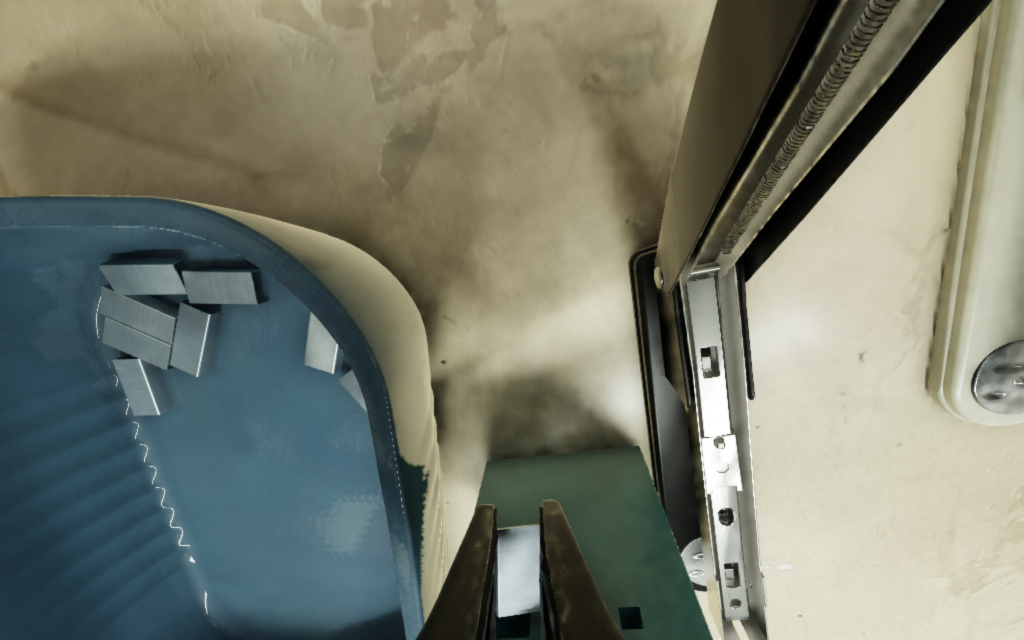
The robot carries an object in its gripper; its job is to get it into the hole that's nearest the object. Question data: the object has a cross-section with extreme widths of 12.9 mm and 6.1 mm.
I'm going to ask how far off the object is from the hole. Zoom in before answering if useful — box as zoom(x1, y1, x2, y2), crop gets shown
zoom(440, 430, 650, 640)
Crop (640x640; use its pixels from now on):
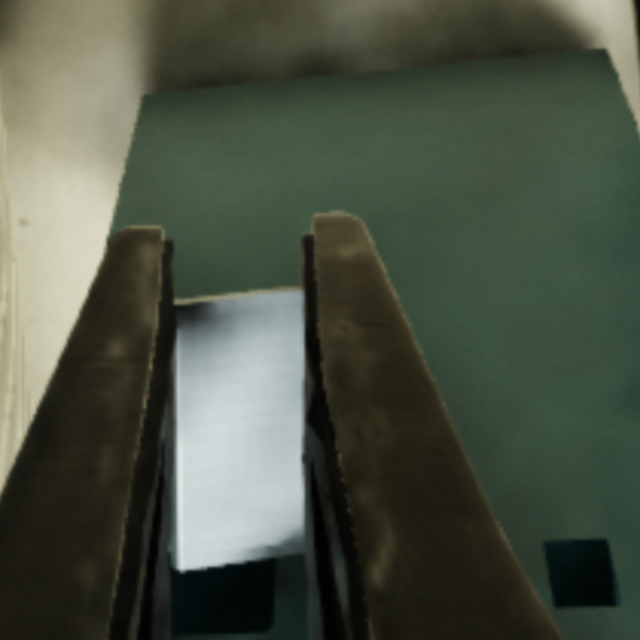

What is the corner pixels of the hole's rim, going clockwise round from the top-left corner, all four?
(119, 546), (277, 539), (273, 632), (104, 638)

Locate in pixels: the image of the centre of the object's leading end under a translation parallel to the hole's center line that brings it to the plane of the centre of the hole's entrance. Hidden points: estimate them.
(249, 553)

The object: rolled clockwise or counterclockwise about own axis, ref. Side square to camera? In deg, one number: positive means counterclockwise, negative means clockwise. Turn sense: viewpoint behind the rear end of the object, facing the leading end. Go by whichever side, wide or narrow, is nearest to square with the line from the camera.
+9

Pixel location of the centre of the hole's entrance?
(192, 587)

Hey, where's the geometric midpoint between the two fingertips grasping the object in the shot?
(241, 303)

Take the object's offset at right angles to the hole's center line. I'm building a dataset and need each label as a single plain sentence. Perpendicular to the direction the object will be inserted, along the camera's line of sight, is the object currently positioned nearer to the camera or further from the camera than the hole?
It is positioned further from the camera.

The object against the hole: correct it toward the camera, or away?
toward the camera

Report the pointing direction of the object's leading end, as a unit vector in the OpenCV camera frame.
[0.01, 0.97, 0.24]

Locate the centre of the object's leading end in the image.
(243, 526)

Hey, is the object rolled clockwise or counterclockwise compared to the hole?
Counterclockwise

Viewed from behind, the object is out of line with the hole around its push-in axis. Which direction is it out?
Counterclockwise

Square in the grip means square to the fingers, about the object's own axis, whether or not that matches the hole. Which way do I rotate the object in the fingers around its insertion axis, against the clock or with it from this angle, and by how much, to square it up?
With the clock, 9°

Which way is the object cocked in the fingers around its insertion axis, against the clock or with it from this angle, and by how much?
Against the clock, 9°

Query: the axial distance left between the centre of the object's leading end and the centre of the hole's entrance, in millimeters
3.1 mm

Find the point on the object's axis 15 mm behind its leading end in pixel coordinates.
(243, 383)

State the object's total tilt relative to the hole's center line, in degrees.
10 degrees
